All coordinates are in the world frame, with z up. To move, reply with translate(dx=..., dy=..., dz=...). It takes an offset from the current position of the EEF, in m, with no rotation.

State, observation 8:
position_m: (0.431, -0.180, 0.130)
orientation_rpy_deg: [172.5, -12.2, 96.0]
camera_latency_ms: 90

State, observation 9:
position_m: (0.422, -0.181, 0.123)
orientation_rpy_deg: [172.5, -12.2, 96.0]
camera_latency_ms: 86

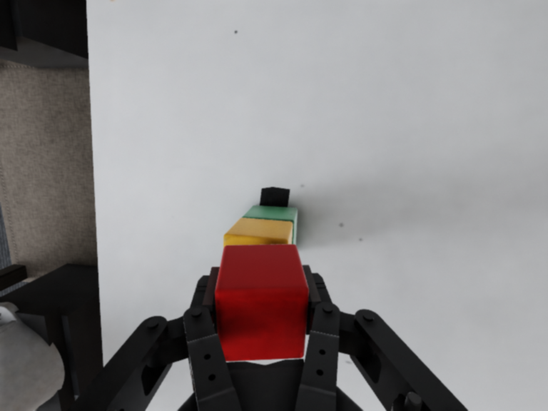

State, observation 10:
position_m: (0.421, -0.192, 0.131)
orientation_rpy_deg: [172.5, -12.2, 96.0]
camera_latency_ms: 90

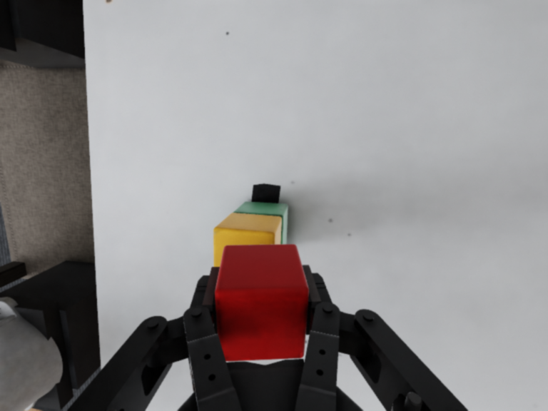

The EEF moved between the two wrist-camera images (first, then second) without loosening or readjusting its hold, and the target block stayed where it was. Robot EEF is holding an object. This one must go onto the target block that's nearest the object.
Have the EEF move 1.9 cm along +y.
translate(dx=0.000, dy=0.019, dz=0.000)

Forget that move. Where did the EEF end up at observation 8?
(0.431, -0.180, 0.130)
